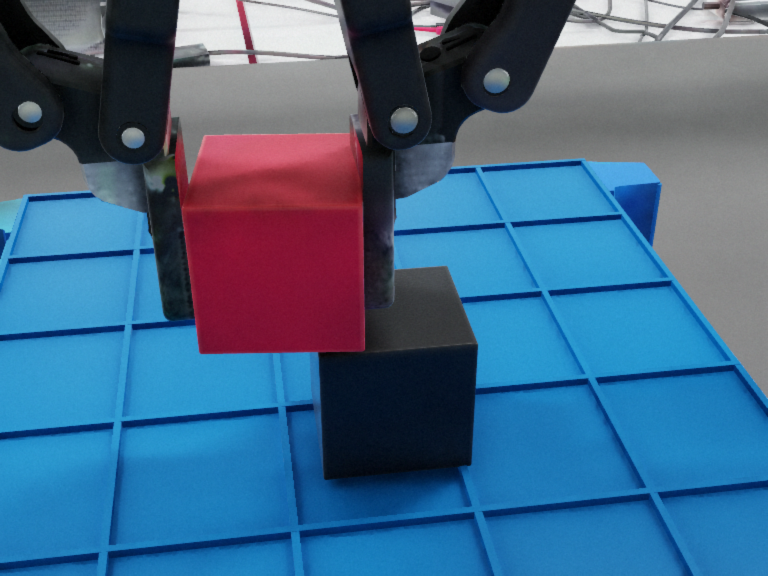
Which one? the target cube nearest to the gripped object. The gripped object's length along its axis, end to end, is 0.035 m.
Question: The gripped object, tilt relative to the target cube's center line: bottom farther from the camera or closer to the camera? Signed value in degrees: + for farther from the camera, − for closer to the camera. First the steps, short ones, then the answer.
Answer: If it were straight, the gripped object would be seen about 58° from end-on
It's seen about 57° from end-on
Its top leans 58 - 57 = 1° closer to the camera, so its bottom points farther from the camera
=> 1

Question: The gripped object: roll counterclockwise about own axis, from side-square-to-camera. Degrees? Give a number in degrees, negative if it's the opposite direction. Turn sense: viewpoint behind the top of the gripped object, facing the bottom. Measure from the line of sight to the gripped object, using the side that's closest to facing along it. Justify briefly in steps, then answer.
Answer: Across its bottom, its midline runs from [208, 309] to [364, 307]
Square to the camera, that would run from [208, 313] to [364, 303]
So it's rolled about 5° clockwise
=> -5

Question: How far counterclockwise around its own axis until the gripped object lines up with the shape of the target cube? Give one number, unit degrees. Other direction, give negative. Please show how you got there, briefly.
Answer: Across its bottom, its midline runs from [208, 309] to [364, 307]
Matched to the target cube, that would run from [208, 315] to [363, 302]
So it's rolled about 7° clockwise
=> 7

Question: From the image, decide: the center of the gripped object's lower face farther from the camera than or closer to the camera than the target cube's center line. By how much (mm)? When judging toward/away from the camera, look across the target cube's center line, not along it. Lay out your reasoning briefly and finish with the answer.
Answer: Bottom at [286, 308], target cube at [387, 307]
Gap along the axis ≈ 2.6 mm
Pushed straight on, it lands at [287, 318]
Its miss has a component of 7.8 px closer to the camera
Scale that way ≈ 2.36 px/mm
Offset = 7.8 / 2.36 = 3.3 mm
=> 3.3 mm closer
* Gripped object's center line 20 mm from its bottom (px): [281, 230]
